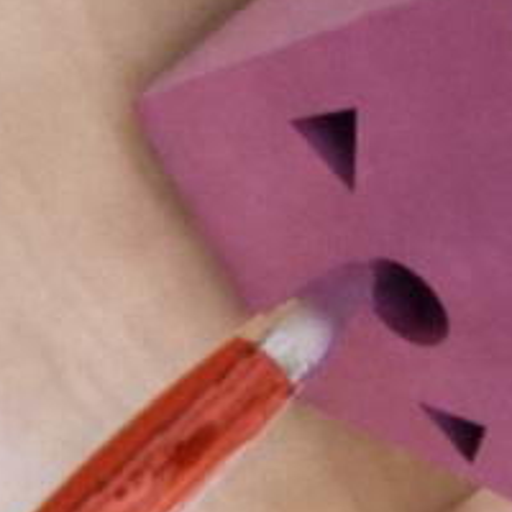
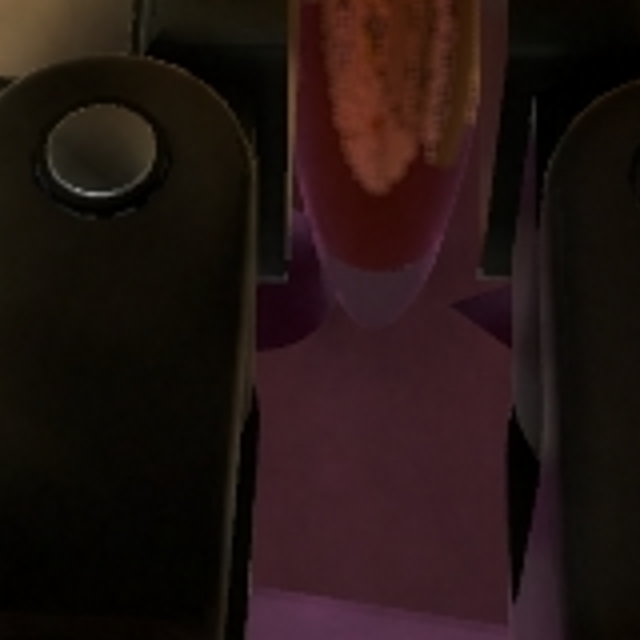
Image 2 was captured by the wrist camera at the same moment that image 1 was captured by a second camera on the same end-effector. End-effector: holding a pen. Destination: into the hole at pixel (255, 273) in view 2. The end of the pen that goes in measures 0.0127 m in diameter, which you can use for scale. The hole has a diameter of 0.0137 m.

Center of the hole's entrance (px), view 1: (401, 303)
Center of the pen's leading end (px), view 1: (363, 271)
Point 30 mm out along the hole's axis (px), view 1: (206, 451)
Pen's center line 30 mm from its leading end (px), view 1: (168, 454)
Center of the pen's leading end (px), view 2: (373, 308)
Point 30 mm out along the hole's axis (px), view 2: (296, 70)
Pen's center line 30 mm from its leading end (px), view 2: (383, 101)
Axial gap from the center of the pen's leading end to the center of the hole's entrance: 0.50 cm
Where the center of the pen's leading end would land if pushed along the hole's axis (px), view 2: (365, 337)
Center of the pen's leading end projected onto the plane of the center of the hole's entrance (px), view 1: (399, 242)

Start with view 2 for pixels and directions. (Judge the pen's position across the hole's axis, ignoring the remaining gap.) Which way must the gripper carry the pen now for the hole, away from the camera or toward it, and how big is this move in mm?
Away from the camera, 3.1 mm.

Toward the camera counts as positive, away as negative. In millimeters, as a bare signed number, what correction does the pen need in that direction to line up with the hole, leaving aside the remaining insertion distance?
-3.1

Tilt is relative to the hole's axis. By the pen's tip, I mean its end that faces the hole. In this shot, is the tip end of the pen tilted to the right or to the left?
It's tilted to the right.

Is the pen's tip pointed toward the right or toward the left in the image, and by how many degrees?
Toward the right, 6.3°

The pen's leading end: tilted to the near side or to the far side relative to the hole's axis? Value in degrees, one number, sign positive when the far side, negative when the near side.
1.5

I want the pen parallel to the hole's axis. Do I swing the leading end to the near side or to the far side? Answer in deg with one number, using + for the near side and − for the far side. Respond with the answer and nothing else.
1.5
